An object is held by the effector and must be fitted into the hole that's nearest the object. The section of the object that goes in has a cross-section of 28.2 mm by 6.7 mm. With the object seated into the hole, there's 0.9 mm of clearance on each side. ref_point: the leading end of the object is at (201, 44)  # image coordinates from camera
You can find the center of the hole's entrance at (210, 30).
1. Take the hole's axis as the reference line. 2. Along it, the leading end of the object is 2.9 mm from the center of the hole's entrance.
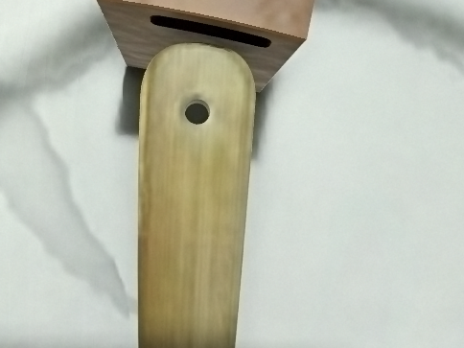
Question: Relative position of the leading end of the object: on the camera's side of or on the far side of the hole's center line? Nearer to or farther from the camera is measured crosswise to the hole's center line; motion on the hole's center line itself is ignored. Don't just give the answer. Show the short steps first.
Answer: Leading end at (201, 44), hole at (210, 30)
Gap along the axis ≈ 2.9 mm
Pushed straight in, it lands at (203, 33)
Its miss has a component of 4.6 px away from the camera
Scale that way ≈ 1.22 px/mm
Offset = 4.6 / 1.22 = 3.8 mm
Answer: far side
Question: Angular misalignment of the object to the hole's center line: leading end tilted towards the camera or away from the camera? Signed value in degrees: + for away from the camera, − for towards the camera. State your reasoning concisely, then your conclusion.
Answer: If it were straight, the object would be seen about 73° from end-on
It's seen about 75° from end-on
Its rear end leans 75 - 73 = 2° away from the camera, so its leading end points towards the camera
Answer: -2
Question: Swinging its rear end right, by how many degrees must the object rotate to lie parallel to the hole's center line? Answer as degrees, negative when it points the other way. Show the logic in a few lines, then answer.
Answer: Leading end at (201, 44)
50 mm back along its center line: (189, 241)
If it were straight, that would be at (159, 238)
The difference has a component of 29.5 px right
At about 4.0 px/mm, that's 29.5 / 4.0 = 7.4 mm
Its rear end leans asin(7.4 / 50) = 9° that way, so its leading end points left
Answer: -9
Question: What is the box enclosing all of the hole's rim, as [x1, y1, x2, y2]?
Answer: [149, 15, 271, 47]
